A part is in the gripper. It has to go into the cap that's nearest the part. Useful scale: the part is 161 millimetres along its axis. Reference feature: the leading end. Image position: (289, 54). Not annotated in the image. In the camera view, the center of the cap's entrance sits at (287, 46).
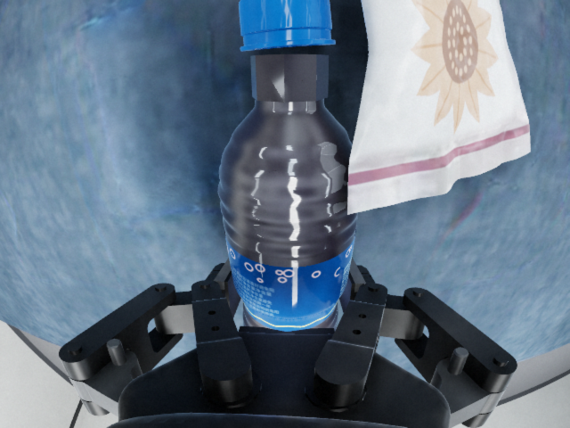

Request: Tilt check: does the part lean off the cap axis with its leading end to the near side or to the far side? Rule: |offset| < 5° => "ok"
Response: ok

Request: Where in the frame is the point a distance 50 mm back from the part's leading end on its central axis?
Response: (290, 186)

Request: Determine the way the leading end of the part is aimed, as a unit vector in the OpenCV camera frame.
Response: [-0.01, -0.85, -0.53]

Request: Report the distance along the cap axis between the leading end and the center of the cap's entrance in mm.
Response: 2.9 mm

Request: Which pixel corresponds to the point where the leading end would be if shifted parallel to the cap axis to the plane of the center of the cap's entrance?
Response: (288, 46)
